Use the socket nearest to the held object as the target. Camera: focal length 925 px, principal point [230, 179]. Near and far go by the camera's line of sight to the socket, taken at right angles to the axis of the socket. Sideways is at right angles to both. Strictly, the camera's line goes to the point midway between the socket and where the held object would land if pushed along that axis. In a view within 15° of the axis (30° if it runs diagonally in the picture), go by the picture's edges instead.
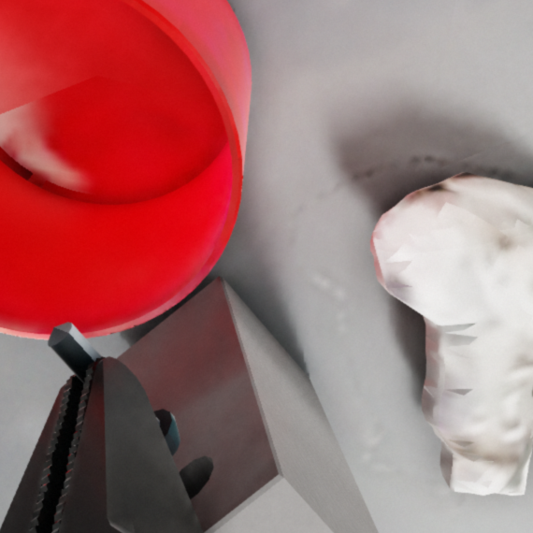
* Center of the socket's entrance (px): [189, 480]
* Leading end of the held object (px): [166, 451]
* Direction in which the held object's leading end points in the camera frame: [0.58, 0.75, 0.31]
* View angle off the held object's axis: 62 degrees
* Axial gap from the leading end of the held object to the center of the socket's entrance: 5.2 mm
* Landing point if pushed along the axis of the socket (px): [192, 479]
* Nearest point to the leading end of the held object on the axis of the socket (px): [163, 453]
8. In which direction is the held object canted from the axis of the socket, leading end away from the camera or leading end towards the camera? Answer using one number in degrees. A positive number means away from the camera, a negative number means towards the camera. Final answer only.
5
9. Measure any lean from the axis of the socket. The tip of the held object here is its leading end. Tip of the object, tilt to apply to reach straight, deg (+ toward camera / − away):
5°
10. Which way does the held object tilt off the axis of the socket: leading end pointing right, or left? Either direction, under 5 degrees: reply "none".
none
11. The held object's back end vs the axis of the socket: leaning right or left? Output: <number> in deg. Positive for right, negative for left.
1
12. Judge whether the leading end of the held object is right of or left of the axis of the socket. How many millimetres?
Right, 0.4 mm
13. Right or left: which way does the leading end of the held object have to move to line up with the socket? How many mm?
Left, 0.4 mm
